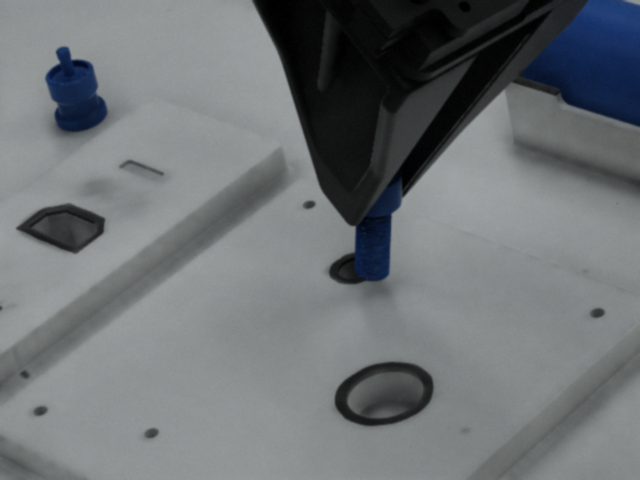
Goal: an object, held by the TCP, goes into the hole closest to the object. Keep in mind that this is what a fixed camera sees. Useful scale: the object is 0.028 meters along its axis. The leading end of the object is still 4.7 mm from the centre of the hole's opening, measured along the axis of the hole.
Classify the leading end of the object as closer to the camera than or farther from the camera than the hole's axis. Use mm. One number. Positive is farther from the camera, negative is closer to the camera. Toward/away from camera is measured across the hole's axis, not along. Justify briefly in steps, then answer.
Bottom at [372, 271], hole at [356, 267]
Gap along the axis ≈ 4.7 mm
Pushed straight in, it lands at [375, 287]
Its miss has a component of 23.4 px closer to the camera
Scale that way ≈ 2.46 px/mm
Offset = 23.4 / 2.46 = 9.5 mm
Answer: -9.5

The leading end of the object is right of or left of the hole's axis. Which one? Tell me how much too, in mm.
Right, 3.4 mm

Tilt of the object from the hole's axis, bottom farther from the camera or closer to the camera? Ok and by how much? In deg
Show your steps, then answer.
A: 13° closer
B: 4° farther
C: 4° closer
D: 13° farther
If it were straight, the object would be seen about 55° from end-on
It's seen about 51° from end-on
Its upper end leans 55 - 51 = 4° closer to the camera, so its bottom points farther from the camera
Answer: B
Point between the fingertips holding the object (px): [358, 192]
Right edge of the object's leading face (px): [389, 269]
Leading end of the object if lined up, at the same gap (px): [352, 251]
